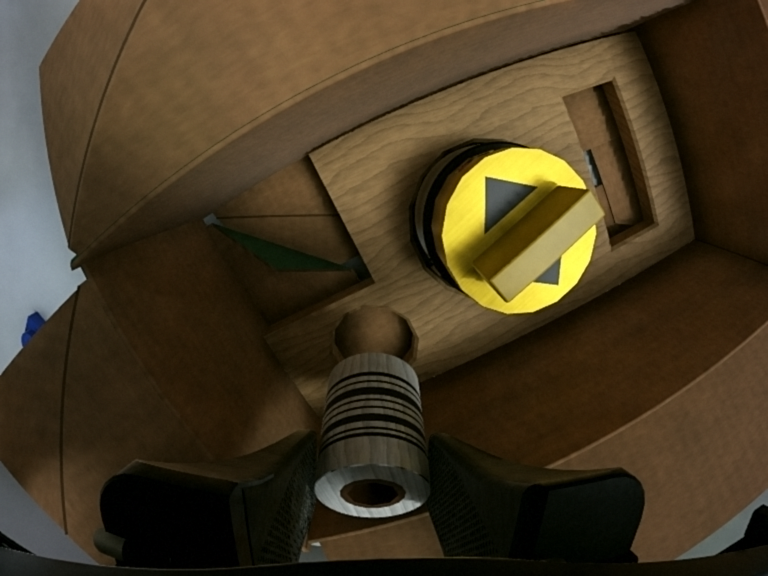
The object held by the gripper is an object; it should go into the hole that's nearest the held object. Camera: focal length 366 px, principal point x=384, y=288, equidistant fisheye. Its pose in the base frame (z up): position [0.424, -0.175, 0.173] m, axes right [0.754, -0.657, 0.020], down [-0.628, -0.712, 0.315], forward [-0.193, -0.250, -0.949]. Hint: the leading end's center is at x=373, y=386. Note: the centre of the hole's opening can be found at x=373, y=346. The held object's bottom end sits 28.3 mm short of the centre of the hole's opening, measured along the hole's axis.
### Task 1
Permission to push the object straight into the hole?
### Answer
Not yet. Tilt the object's rear end 11° toward the viewer, pivoting on its leading end. Move the object 2.2 mm toward the viewer. Then guide it straight in.
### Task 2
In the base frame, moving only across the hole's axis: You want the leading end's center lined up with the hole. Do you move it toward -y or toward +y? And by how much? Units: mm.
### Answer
1.6 mm +y
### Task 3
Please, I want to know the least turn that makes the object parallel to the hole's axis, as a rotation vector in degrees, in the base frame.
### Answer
[-9, 8, 0]
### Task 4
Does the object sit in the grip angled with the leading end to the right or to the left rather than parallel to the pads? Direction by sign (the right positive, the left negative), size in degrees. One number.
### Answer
0
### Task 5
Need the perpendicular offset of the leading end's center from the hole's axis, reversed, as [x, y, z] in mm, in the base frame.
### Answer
[1.4, 1.6, 0.0]
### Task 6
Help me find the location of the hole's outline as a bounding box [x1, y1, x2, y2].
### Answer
[330, 306, 416, 383]
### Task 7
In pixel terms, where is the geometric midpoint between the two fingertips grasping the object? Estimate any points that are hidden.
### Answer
x=372, y=463
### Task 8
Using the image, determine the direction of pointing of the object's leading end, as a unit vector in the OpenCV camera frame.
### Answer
[-0.02, -0.50, 0.87]
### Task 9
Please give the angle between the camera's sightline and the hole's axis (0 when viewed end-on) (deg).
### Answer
28
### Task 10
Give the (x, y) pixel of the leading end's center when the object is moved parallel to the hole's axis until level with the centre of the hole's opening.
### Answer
x=373, y=351
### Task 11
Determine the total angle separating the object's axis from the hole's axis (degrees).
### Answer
11
